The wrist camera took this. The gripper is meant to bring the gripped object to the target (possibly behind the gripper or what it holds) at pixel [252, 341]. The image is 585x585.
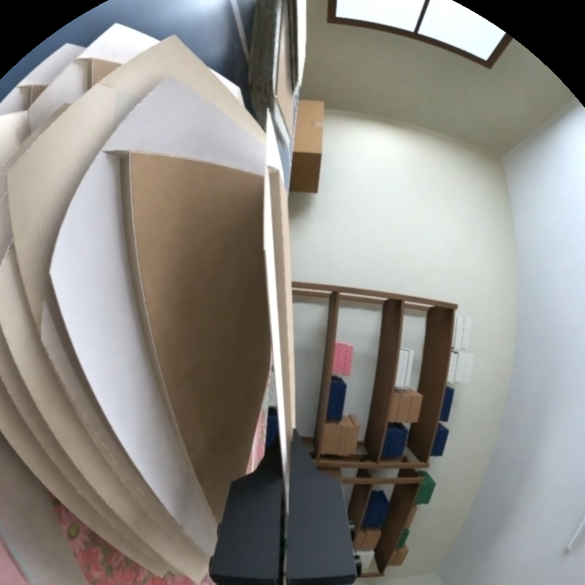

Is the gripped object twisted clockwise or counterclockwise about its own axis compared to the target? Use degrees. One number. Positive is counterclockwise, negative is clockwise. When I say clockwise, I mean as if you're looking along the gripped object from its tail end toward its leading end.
-2
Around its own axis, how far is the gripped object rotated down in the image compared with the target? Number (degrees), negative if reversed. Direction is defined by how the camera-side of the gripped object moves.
-2
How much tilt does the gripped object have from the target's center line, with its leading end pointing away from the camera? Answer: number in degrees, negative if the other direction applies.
-1
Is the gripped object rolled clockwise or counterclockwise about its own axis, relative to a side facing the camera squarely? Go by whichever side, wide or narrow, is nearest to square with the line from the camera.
Counterclockwise
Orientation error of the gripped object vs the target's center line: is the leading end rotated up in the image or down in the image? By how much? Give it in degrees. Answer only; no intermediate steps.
7° down
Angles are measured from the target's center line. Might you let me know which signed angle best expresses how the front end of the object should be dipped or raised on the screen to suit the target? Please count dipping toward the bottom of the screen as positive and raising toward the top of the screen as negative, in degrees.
-7°
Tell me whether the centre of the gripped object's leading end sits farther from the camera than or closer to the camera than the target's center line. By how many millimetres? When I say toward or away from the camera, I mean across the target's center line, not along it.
Can't tell exactly from this view: somewhere between 7.0 mm farther and 22.0 mm farther. A closer look or another angle would help.
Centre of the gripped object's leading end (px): (288, 341)
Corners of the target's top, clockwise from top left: (130, 146), (277, 179), (270, 368), (230, 548)
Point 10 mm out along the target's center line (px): (269, 342)
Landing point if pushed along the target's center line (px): (257, 338)
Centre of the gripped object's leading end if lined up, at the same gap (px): (286, 344)
